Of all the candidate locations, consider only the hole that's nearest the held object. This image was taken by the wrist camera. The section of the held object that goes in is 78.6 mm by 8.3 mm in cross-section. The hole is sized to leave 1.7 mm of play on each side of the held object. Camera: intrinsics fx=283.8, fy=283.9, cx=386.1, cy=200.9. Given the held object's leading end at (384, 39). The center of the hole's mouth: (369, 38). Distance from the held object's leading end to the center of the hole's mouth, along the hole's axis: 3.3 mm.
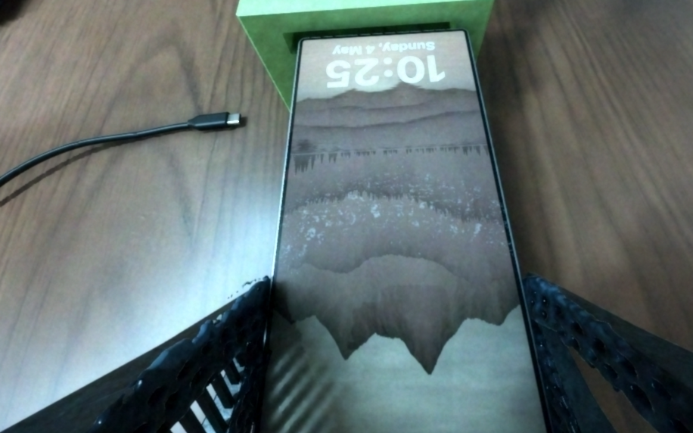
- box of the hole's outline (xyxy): [281, 21, 457, 54]
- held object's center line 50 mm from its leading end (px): (386, 126)
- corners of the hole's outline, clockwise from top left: (281, 32), (457, 21), (452, 43), (291, 54)
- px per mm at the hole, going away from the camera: 1.9
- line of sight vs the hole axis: 38 degrees
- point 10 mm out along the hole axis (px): (369, 53)
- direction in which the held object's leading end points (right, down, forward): [-0.02, -0.92, 0.38]
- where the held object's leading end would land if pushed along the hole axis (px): (384, 34)
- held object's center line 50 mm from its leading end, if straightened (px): (387, 126)
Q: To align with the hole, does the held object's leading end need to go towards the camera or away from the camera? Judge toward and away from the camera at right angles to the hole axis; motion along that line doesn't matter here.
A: away
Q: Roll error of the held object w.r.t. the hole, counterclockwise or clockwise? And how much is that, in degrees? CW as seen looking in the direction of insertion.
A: clockwise, 1 degree
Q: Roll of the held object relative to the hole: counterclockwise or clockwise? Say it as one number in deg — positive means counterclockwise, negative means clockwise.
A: -1
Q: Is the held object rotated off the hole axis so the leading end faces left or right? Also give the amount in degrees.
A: 0 degrees
